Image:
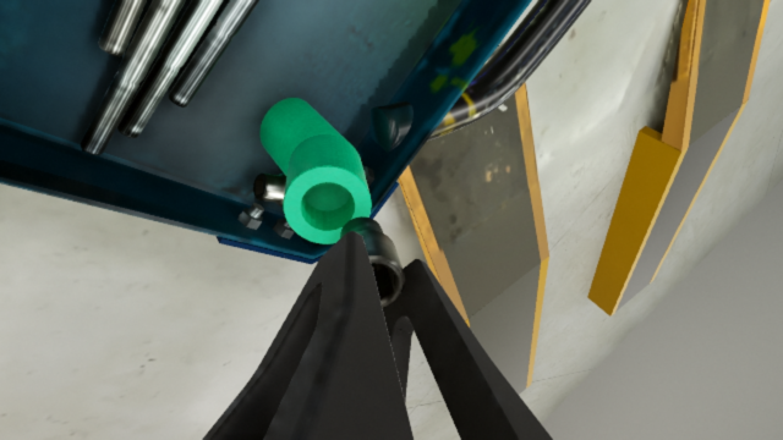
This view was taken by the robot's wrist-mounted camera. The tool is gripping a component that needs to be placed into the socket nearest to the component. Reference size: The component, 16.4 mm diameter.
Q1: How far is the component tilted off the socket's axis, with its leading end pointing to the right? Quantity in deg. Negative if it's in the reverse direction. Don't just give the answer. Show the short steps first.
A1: Leading end at (361, 234)
10 mm back along its center line: (365, 252)
If it were straight, that would be at (364, 252)
The difference has a component of 0.6 px to the right
At about 3.65 px/mm, that's 0.6 / 3.65 = 0.2 mm
Its back end leans asin(0.2 / 10) = 1° that way, so its leading end points to the left
=> -1
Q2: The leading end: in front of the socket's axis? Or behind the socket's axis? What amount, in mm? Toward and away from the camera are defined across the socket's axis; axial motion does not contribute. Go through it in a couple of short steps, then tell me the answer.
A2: Leading end at (361, 234), socket at (328, 207)
Gap along the axis ≈ 19.6 mm
Pushed straight in, it lands at (355, 205)
Its miss has a component of 1.4 px away from the viewer
Scale that way ≈ 2.69 px/mm
Offset = 1.4 / 2.69 = 0.5 mm
=> Behind, 0.5 mm
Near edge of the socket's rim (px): (324, 182)
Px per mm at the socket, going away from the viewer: 2.7
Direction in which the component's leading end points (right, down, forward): [-0.17, -0.47, 0.87]
